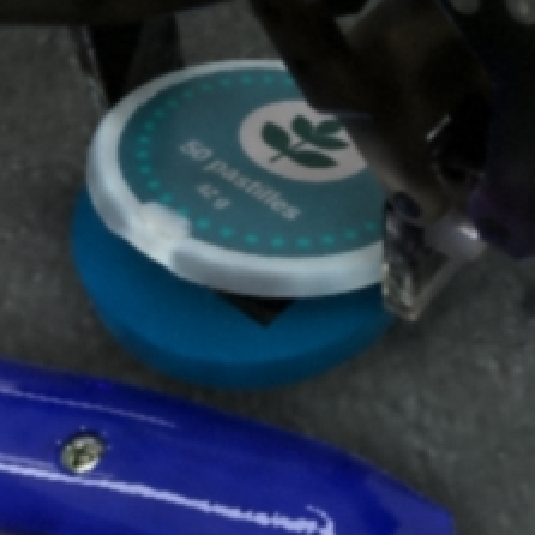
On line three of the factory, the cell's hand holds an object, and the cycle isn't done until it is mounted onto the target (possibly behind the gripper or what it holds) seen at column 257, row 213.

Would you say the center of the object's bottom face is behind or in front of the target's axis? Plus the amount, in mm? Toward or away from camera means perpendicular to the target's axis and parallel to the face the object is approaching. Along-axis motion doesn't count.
1 mm behind

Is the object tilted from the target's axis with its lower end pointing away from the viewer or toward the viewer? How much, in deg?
10 degrees toward

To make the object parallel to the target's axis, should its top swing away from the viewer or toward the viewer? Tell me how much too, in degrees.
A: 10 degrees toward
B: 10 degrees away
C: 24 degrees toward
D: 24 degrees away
A

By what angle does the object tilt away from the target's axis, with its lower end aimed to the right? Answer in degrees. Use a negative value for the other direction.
-7

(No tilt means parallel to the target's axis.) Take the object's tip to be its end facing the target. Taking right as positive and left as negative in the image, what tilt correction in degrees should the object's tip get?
7°

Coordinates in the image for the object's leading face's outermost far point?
[270, 73]

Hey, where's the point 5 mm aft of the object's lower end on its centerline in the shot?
[284, 154]

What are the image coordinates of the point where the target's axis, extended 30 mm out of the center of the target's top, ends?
[249, 126]

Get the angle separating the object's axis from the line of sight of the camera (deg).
51

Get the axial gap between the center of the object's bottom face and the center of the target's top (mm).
14

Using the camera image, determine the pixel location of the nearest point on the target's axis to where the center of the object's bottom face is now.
[254, 176]

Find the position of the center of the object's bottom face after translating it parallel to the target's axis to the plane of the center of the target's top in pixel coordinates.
[284, 209]
